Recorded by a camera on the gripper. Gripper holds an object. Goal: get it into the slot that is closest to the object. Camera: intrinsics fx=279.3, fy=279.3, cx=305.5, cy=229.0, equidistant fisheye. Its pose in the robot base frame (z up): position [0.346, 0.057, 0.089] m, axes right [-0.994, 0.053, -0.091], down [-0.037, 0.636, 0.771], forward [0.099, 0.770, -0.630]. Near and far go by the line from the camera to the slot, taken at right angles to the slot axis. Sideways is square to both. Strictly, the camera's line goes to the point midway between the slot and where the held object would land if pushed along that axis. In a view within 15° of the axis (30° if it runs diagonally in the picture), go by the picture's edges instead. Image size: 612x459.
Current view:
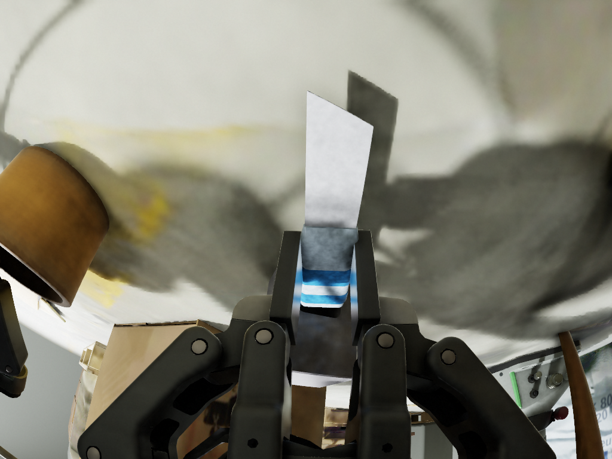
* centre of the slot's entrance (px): (319, 306)
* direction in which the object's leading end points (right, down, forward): [-0.01, 0.71, 0.71]

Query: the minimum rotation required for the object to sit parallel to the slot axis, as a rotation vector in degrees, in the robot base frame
[-6, 2, -20]

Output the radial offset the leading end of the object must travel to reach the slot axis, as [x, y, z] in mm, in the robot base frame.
[-0.3, 0.2, 0.3]

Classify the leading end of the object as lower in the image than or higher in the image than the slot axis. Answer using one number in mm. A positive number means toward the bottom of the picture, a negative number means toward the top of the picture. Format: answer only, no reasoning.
-0.5
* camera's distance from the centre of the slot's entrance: 14.2 cm
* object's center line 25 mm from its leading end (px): (325, 274)

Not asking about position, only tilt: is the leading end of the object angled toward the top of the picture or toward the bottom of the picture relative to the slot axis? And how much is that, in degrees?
down, 19 degrees

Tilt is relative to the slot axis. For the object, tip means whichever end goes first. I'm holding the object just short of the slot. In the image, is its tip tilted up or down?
Down

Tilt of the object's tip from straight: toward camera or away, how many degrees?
Away, 8°

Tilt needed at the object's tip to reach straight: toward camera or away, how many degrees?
Toward, 8°
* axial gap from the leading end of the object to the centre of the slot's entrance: 3.7 mm
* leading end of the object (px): (321, 303)
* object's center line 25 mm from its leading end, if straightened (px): (345, 282)

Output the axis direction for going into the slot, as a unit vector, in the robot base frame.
[0.40, 0.92, 0.00]

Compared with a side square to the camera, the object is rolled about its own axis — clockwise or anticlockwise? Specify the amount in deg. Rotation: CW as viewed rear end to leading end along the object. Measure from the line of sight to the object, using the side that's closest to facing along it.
anticlockwise, 5 degrees
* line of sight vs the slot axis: 31 degrees
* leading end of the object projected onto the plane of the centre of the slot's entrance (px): (318, 306)
